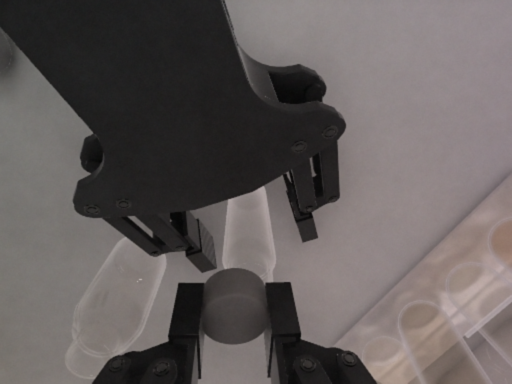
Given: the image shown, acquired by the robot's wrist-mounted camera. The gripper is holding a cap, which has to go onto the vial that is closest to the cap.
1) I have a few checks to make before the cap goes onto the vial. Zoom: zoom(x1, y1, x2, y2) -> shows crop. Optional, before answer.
zoom(160, 210, 310, 360)
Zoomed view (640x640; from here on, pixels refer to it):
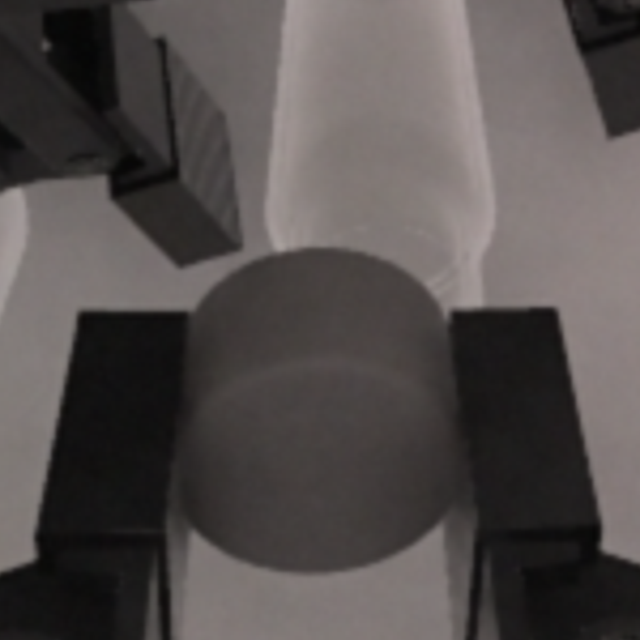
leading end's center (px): (316, 349)
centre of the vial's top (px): (384, 309)
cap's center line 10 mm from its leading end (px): (316, 451)
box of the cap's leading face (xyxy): [180, 242, 451, 448]
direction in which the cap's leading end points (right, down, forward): [-0.05, -0.45, 0.89]
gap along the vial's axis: 7.6 mm
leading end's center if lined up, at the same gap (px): (386, 373)
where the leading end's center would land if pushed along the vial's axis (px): (318, 287)

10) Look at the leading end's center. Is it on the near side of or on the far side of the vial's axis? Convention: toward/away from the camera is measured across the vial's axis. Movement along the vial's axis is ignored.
near side

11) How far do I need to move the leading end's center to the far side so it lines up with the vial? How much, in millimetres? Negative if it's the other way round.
2.3

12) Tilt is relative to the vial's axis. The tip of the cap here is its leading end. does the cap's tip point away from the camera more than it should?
no

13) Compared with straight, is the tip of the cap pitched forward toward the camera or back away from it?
The tip is pitched forward toward the camera.
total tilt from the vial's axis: 3.7°
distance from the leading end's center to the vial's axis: 5.7 mm
